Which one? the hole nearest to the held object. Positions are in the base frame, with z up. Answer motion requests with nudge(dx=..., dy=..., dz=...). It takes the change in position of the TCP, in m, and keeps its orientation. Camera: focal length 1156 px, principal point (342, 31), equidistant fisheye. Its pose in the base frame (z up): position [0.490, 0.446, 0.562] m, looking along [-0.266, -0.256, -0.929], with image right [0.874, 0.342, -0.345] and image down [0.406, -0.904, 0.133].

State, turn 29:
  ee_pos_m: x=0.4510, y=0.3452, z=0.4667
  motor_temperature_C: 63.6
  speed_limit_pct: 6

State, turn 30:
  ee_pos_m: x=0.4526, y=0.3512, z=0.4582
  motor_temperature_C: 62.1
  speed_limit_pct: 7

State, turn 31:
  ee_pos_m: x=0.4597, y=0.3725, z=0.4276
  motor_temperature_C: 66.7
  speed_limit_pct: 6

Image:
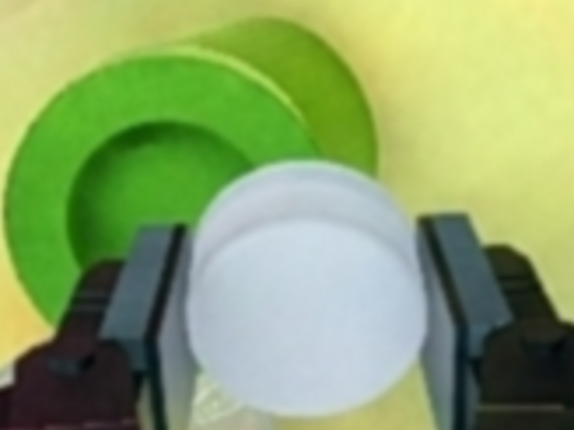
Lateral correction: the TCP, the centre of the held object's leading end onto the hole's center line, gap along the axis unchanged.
nudge(dx=-0.0168, dy=-0.0069, dz=0.0091)

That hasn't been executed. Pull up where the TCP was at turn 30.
x=0.4526, y=0.3512, z=0.4582
